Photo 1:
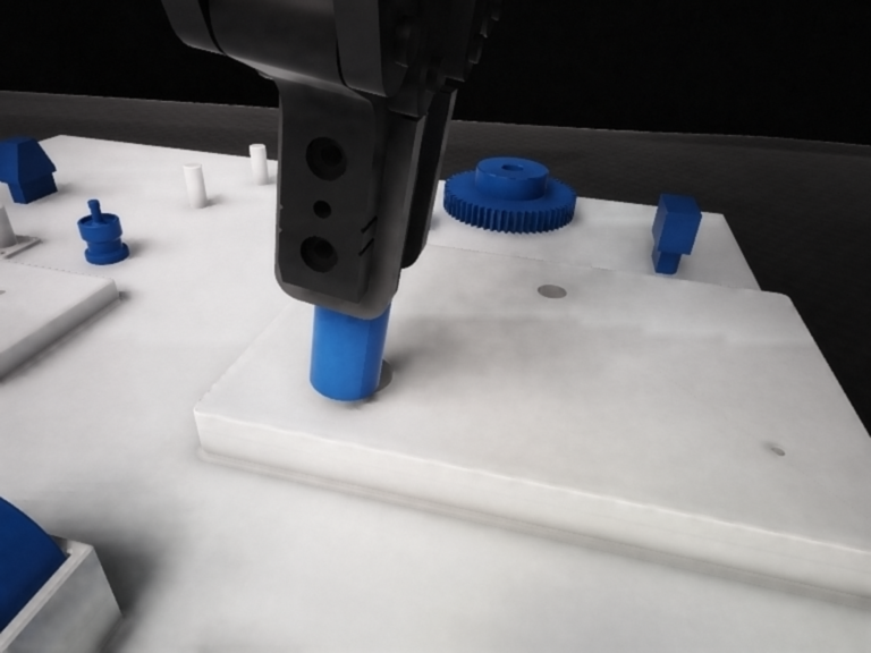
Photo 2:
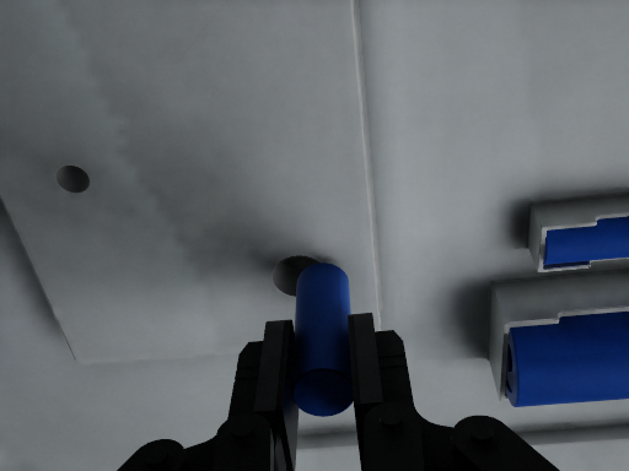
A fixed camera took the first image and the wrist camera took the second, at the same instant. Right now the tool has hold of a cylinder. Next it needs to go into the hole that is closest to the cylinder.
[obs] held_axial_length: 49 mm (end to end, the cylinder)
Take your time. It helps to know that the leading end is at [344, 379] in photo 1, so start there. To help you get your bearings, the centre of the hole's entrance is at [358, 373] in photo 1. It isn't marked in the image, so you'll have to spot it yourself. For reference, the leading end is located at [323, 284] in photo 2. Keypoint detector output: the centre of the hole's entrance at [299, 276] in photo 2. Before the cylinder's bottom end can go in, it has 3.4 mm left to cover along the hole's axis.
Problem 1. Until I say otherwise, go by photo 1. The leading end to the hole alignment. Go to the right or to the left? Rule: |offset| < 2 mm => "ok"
Right

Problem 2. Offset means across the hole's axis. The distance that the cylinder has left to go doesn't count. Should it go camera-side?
No.

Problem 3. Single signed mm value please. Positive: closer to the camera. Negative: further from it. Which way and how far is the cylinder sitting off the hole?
6

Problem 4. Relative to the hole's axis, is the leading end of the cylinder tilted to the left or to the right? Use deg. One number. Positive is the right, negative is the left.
-7.2
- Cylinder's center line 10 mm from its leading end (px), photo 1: [348, 345]
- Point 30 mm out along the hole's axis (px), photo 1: [355, 263]
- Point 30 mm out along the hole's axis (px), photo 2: [298, 347]
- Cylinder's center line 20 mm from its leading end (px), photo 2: [323, 323]
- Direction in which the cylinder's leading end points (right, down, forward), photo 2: [0.01, -0.51, 0.86]
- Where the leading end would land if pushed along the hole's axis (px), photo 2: [322, 276]
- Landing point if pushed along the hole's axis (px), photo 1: [344, 390]

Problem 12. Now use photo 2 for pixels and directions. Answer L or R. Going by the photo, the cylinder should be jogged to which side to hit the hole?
L
